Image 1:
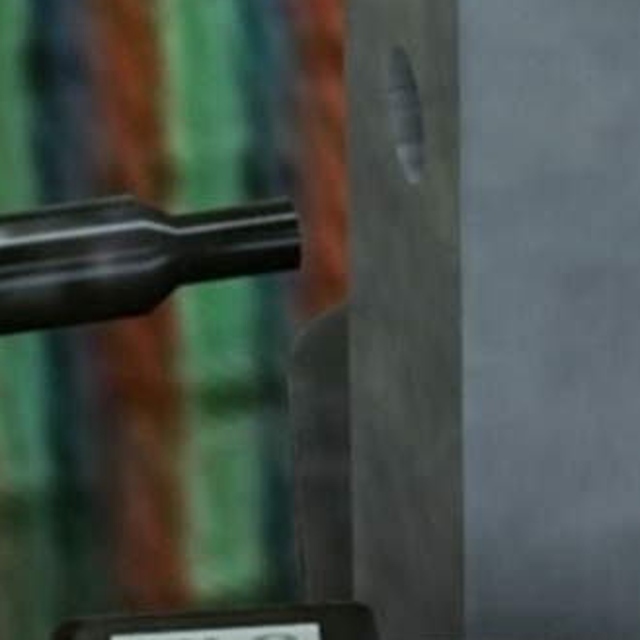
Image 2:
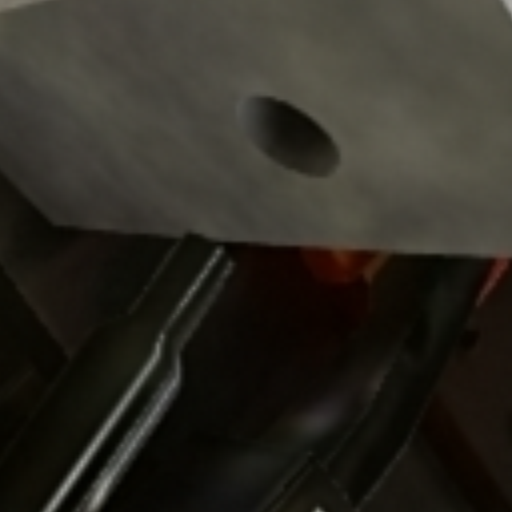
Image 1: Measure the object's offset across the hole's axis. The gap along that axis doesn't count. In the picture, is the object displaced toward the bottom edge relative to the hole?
Yes
